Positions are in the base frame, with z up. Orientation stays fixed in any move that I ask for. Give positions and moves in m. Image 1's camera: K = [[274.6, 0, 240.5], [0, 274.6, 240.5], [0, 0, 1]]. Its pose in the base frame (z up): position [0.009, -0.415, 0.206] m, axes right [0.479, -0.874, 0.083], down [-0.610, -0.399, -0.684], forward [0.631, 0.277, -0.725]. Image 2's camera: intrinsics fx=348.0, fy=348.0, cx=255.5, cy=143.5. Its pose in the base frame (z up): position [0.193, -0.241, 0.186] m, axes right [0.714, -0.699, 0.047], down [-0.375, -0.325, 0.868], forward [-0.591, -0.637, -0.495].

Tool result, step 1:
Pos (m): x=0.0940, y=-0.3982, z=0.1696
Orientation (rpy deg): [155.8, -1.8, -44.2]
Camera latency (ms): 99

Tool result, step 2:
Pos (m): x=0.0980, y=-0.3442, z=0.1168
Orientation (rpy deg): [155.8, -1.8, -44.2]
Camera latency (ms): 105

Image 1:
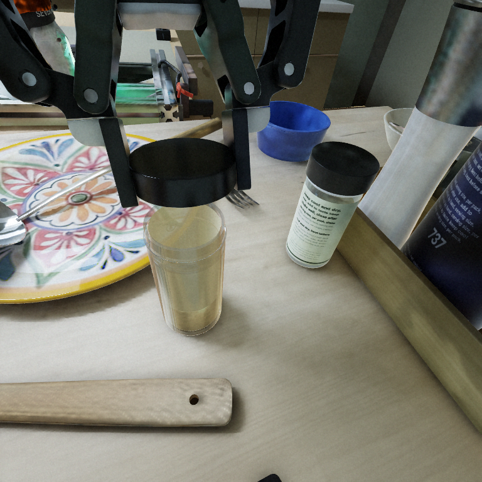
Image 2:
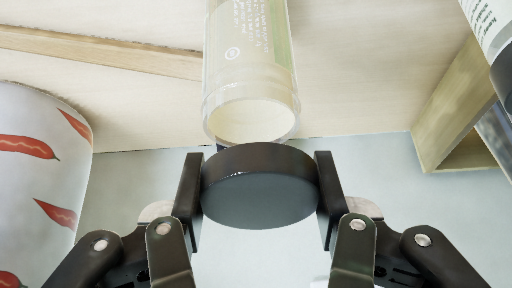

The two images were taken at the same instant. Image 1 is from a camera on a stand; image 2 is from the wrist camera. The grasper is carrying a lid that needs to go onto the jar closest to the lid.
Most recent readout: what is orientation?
[155.8, -1.8, -44.2]

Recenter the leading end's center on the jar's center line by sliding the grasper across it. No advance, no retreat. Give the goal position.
x=0.0962, y=-0.3432, z=0.1168

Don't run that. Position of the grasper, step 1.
x=0.0940, y=-0.3982, z=0.1696

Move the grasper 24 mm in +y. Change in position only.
x=0.0000, y=0.0240, z=0.0000
